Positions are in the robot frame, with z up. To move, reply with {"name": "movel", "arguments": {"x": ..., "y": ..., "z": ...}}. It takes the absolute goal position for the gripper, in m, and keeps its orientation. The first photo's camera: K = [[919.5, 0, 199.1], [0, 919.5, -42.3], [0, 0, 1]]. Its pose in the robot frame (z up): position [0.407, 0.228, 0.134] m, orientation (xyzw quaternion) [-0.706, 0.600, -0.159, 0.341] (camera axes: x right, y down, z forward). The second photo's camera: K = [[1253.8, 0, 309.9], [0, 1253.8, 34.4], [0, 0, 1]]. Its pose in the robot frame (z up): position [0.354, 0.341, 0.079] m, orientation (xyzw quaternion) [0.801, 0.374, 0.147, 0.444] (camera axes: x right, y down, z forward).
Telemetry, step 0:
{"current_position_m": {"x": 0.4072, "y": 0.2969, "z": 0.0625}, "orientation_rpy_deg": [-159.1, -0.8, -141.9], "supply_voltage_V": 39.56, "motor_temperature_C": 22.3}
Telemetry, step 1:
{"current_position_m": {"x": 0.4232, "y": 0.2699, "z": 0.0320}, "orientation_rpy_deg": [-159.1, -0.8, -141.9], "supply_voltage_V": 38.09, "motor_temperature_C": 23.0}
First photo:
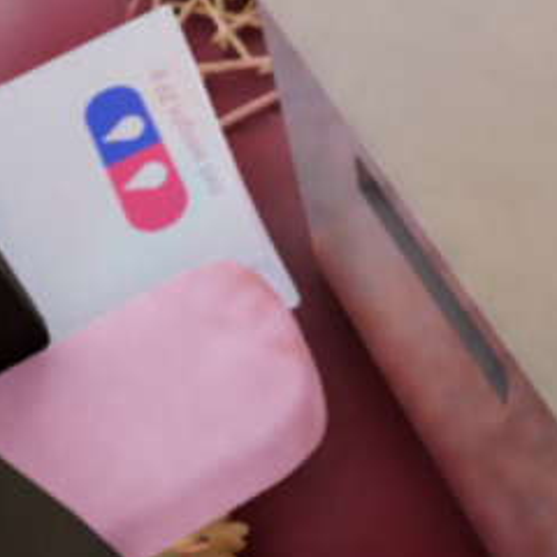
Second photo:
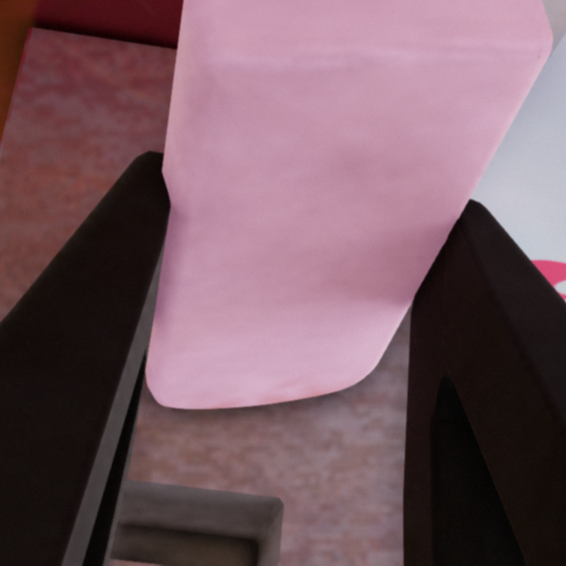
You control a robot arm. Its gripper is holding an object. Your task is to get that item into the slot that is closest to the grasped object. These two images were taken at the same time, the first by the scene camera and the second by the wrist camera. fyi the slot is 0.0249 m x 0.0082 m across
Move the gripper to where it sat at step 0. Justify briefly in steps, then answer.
Now at {"x": 0.4232, "y": 0.2699, "z": 0.0320}
Move by {"x": -0.0160, "y": 0.0270, "z": 0.0305}
x: 0.4232 - 0.0160 = 0.4072
y: 0.2699 + 0.0270 = 0.2969
z: 0.0320 + 0.0305 = 0.0625
=> {"name": "movel", "arguments": {"x": 0.4072, "y": 0.2969, "z": 0.0625}}
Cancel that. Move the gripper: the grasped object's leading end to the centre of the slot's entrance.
{"name": "movel", "arguments": {"x": 0.4256, "y": 0.2567, "z": 0.0452}}
